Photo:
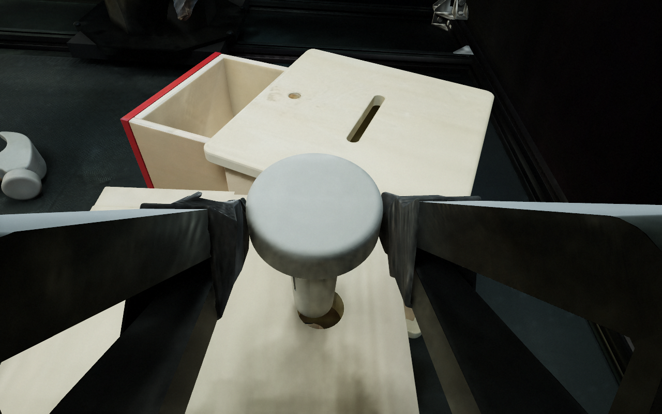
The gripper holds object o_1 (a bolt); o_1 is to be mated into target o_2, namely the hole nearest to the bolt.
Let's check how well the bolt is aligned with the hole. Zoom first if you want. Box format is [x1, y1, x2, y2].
[200, 200, 380, 380]
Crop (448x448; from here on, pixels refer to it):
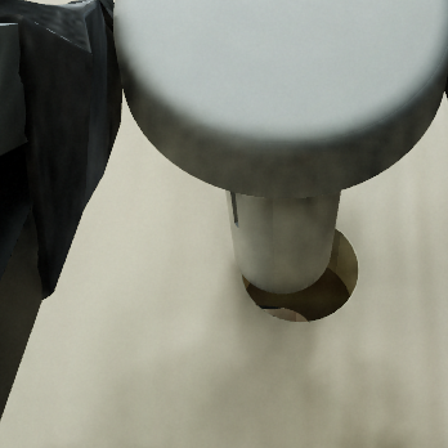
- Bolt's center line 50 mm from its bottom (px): [285, 31]
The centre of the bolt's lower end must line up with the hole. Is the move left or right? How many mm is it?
Right, 2.6 mm
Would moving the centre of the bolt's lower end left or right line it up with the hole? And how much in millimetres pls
Right, 2.6 mm
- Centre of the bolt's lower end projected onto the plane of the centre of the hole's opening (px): [282, 252]
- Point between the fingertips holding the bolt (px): [284, 21]
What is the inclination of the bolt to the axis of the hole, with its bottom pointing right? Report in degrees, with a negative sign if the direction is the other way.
1
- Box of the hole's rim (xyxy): [241, 217, 358, 321]
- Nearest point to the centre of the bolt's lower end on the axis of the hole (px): [300, 263]
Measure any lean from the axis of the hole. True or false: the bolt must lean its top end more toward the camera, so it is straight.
False
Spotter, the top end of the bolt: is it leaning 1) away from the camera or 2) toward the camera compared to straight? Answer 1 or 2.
2
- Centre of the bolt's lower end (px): [282, 248]
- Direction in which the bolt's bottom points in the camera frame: [-0.04, 0.62, 0.78]
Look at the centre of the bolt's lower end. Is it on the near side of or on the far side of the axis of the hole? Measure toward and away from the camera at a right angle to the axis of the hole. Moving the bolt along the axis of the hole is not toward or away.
Far side
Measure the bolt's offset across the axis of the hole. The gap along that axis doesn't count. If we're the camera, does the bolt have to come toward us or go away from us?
toward us
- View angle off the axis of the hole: 30 deg
